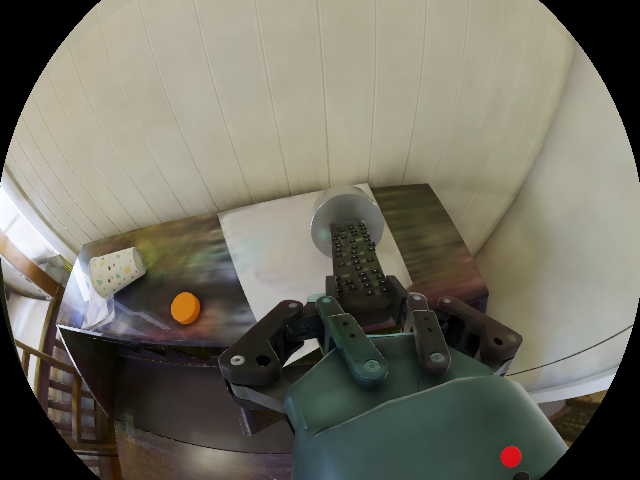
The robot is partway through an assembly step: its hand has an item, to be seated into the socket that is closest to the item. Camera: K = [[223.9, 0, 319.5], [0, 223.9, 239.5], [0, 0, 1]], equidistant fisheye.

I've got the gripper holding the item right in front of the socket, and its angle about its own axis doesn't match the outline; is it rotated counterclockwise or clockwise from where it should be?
It's rotated 9.7° counterclockwise from where it should be.
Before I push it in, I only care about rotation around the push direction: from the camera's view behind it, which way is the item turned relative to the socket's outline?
Counterclockwise
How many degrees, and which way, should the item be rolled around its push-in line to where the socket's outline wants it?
9.7° clockwise.
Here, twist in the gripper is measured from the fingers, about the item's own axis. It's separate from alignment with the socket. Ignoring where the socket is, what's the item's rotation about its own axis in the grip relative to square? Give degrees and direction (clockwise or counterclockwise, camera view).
14.7° counterclockwise
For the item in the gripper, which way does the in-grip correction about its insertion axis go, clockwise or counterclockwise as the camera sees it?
clockwise
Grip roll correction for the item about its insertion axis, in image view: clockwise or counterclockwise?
clockwise
